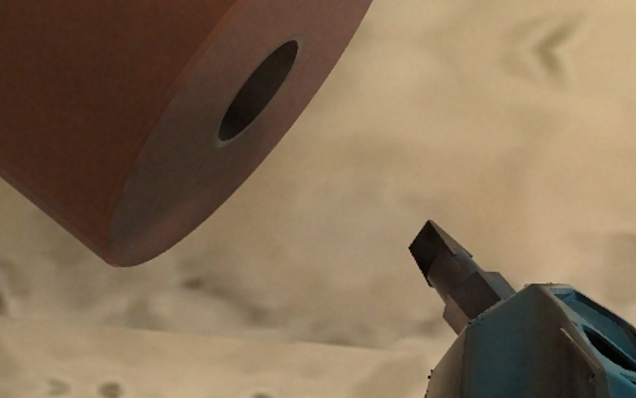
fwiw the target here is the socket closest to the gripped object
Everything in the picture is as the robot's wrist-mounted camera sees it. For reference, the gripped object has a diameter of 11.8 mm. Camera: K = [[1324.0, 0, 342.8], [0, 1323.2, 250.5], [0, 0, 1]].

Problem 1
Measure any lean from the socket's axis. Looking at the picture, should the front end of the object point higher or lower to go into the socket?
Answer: lower

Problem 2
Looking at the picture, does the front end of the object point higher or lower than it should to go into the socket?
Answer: higher

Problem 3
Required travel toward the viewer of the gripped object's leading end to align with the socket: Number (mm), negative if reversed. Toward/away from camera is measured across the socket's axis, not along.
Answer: -0.7

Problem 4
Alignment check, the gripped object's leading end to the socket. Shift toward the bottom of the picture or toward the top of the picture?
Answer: Up

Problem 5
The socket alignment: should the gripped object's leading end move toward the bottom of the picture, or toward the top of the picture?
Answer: Up

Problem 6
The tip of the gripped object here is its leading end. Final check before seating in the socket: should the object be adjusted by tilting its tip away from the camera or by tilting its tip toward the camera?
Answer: It should be adjusted by tilting its tip 27° toward the camera.

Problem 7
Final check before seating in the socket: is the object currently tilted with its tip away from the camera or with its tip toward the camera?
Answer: It is tilted with its tip 27° away from the camera.

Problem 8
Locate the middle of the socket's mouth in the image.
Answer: (258, 91)

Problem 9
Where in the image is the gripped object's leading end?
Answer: (419, 233)

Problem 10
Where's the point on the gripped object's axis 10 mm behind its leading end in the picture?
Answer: (473, 297)

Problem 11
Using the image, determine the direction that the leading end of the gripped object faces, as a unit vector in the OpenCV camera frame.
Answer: [-0.52, -0.66, 0.54]

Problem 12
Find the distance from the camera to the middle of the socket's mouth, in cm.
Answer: 14.6 cm

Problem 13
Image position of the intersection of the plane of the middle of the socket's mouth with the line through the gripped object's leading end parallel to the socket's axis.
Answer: (249, 101)

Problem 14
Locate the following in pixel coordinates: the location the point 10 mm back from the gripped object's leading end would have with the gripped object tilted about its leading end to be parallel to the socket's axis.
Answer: (494, 291)
